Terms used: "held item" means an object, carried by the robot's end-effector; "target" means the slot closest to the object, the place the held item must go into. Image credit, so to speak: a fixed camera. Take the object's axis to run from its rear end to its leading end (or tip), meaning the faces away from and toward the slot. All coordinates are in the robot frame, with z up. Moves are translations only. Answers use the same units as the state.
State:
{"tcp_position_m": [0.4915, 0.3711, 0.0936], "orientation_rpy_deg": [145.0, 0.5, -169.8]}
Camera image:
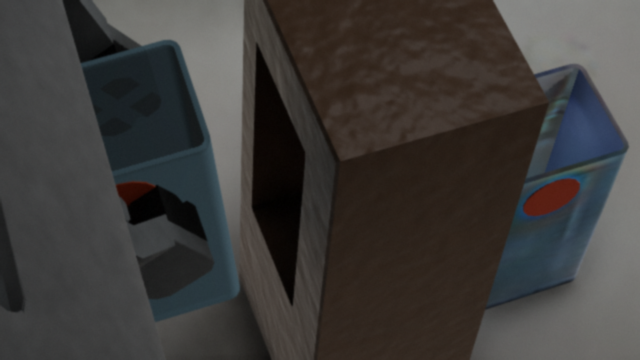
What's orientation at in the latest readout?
[145.0, 0.5, -169.8]

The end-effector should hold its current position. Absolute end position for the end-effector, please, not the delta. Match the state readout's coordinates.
[0.4915, 0.3711, 0.0936]
